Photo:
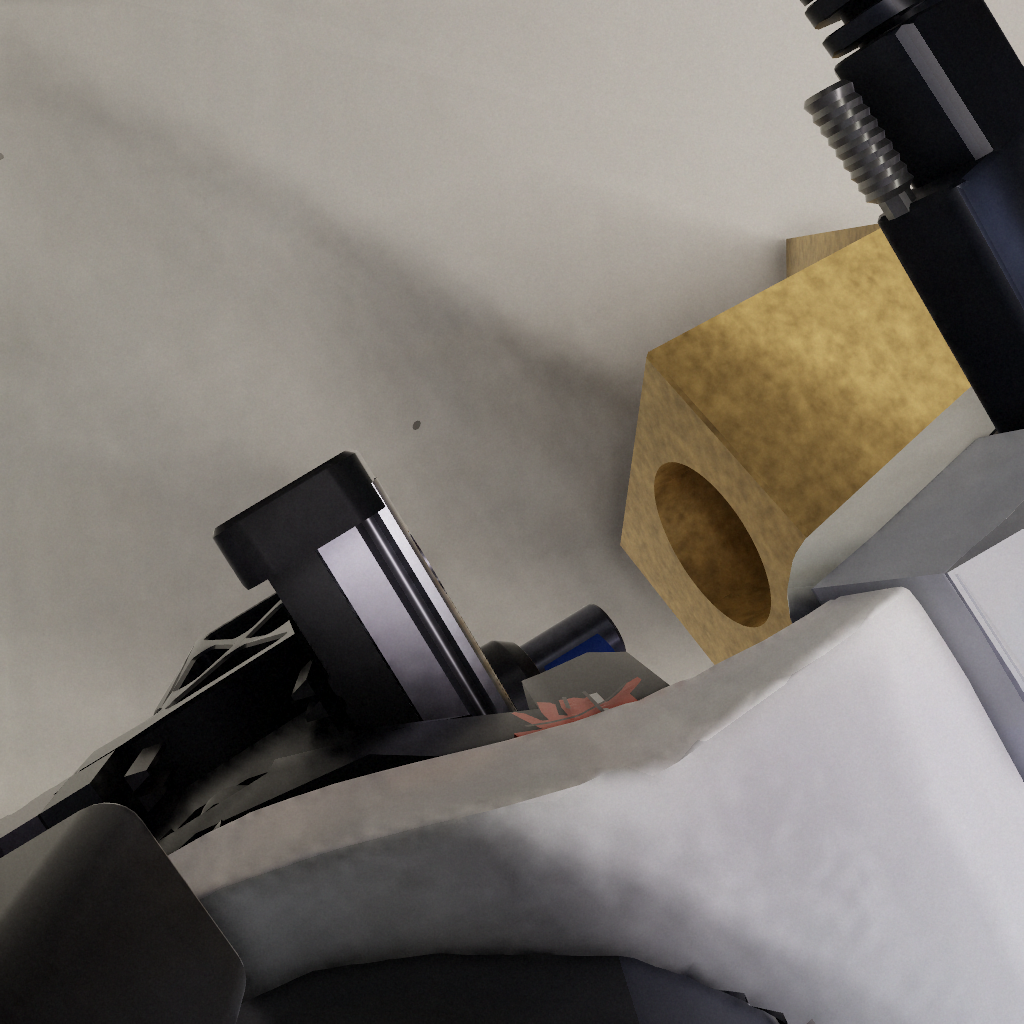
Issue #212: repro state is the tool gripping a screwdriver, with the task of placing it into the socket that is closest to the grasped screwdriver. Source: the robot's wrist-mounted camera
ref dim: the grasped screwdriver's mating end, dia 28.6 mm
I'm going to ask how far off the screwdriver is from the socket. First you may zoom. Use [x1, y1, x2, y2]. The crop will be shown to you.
[490, 400, 850, 760]
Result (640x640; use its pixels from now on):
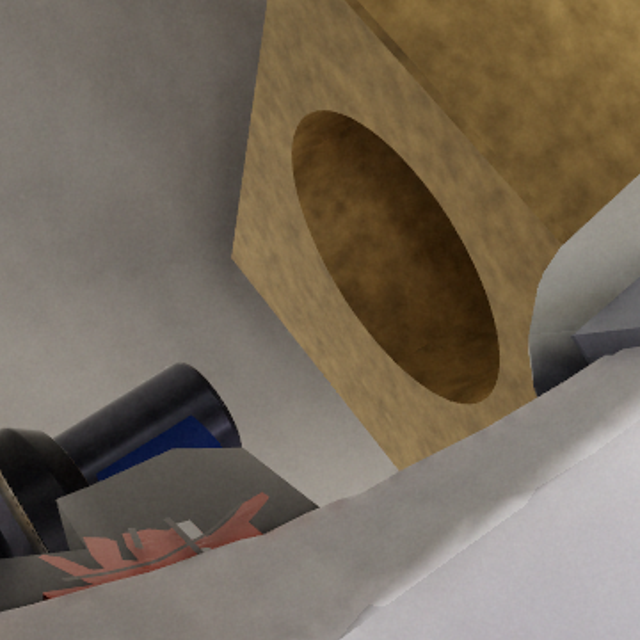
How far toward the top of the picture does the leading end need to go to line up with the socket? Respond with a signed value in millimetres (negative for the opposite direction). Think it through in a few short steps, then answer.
Leading end at (209, 409), socket at (390, 258)
Gap along the axis ≈ 21.8 mm
Pushed straight in, it lands at (403, 291)
Its miss has a component of 34.8 px toward the bottom of the picture
Scale that way ≈ 10.98 px/mm
Offset = 34.8 / 10.98 = 3.2 mm
Answer: +3.2
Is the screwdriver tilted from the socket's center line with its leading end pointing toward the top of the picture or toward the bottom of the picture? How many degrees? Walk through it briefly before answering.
Leading end at (209, 409)
10 mm back along its center line: (116, 467)
If it were straight, that would be at (115, 466)
The difference has a component of 1.4 px toward the bottom of the picture
At about 11.49 px/mm, that's 1.4 / 11.49 = 0.1 mm
Its rear end leans asin(0.1 / 10) = 1° that way, so its leading end points toward the top of the picture
Answer: up, 1 degree
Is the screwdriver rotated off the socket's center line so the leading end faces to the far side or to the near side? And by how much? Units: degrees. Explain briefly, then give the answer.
If it were straight, the screwdriver would be seen about 74° from end-on
It's seen about 73° from end-on
Its rear end leans 74 - 73 = 1° to the near side, so its leading end points to the far side
Answer: far side, 1 degree
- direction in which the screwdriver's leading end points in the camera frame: [0.84, -0.48, 0.27]
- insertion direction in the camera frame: [0.84, -0.47, 0.26]
